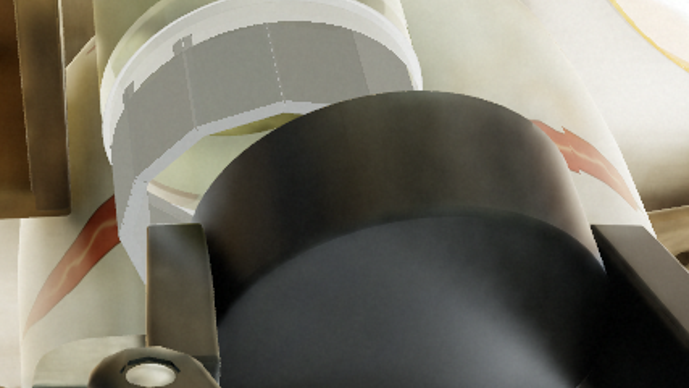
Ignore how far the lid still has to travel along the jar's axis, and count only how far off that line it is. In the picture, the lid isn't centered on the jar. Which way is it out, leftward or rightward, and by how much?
Rightward, 11.3 mm
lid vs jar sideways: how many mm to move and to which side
11.3 mm, left
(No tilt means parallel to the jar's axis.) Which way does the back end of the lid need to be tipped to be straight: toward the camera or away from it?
The back end needs to be tipped away from the camera.
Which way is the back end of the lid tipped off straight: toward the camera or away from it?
The back end is tipped toward the camera.
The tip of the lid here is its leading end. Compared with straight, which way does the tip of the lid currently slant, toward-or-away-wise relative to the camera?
Away from the camera
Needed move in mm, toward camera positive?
-1.0 mm
